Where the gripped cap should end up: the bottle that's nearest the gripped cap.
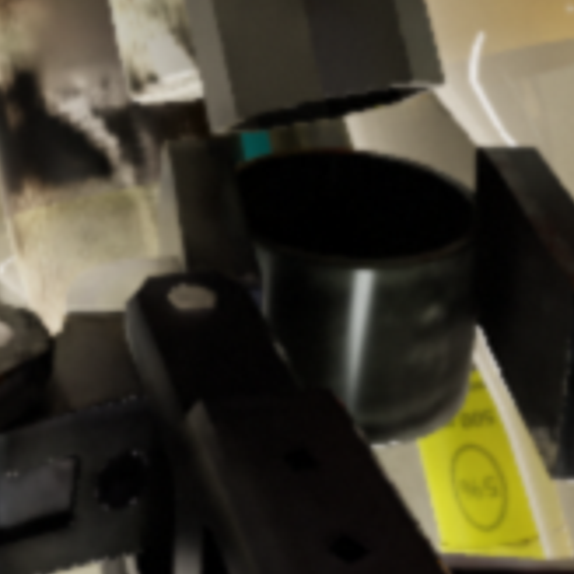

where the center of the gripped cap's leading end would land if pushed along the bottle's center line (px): [327, 111]

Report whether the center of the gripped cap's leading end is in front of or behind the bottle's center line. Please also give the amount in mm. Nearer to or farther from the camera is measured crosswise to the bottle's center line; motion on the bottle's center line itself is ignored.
Unclear from this view: probably between 8.0 mm in front and 11.0 mm behind. I'd look again from closer, or from another side.

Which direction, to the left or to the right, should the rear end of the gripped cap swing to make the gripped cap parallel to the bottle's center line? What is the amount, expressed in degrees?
14.8° right

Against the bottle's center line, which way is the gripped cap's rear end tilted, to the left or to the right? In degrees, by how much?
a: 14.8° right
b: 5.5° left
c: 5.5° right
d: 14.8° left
d
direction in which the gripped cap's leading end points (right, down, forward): [0.01, -0.96, -0.28]

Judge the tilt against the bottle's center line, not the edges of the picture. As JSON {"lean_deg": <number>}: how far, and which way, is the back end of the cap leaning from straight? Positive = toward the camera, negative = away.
{"lean_deg": -27.6}

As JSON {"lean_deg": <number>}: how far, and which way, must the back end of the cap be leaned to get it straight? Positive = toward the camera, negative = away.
{"lean_deg": 27.6}
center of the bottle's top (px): [326, 109]
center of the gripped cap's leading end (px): [347, 199]
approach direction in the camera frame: [-0.19, -0.96, 0.22]
